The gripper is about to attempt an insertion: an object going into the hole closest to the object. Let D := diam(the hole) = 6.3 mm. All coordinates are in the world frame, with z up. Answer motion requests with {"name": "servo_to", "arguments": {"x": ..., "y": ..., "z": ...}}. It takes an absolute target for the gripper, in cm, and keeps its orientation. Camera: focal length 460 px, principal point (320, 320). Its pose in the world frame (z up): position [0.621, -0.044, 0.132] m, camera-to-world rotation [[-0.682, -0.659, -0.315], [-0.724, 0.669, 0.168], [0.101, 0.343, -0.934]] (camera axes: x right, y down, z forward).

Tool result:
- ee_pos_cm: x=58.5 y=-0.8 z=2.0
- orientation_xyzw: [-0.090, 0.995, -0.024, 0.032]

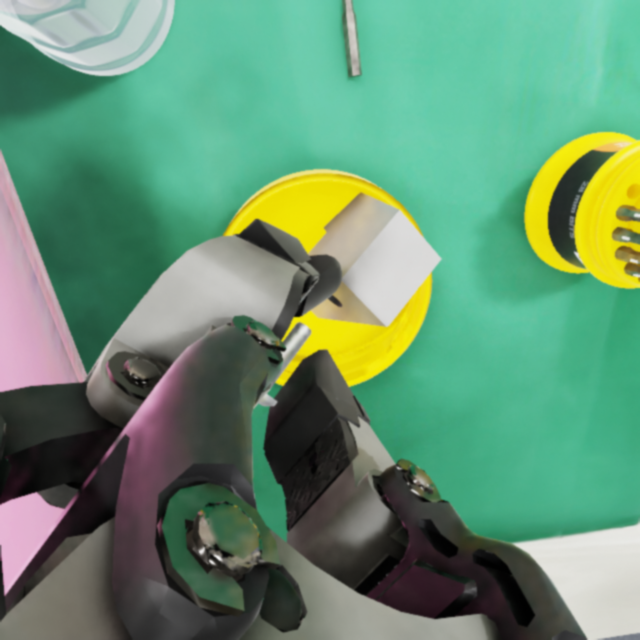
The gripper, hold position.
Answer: {"name": "servo_to", "arguments": {"x": 58.5, "y": -0.8, "z": 2.0}}

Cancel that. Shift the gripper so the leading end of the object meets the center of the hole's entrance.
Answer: {"name": "servo_to", "arguments": {"x": 58.2, "y": -1.7, "z": 1.2}}
